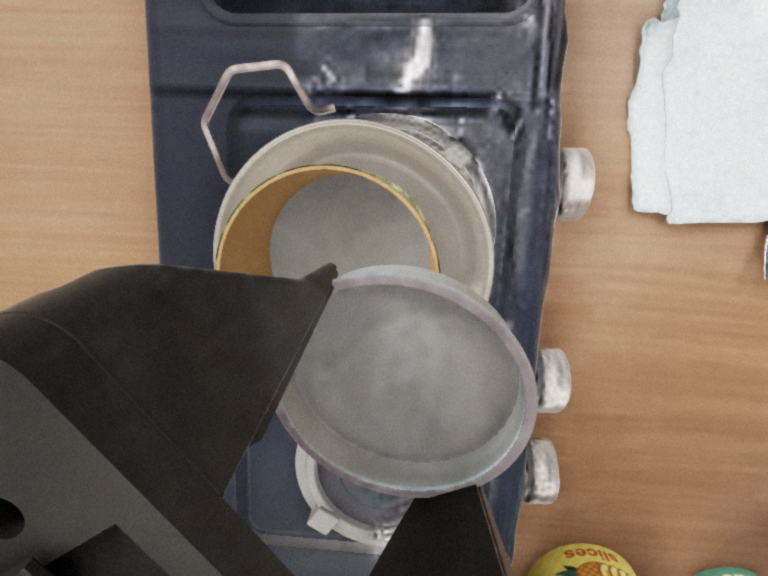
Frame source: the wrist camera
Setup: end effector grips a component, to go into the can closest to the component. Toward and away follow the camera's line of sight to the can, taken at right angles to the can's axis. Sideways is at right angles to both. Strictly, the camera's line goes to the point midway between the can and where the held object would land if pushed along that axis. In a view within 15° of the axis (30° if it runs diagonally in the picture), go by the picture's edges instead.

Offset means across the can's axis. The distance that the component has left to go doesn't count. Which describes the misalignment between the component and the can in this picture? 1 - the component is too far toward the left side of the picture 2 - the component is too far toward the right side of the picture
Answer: 2
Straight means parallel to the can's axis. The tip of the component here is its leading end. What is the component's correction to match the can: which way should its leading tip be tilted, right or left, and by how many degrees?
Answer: Left, 3 degrees
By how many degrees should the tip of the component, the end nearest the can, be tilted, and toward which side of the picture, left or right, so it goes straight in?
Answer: 3° to the left
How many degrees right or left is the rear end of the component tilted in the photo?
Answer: 3° left.
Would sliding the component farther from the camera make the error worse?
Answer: Yes
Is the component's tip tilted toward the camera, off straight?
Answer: Yes.
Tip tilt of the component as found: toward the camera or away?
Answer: As found, the tip is tilted 17° toward the camera.
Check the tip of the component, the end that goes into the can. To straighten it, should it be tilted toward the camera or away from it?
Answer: Away from it
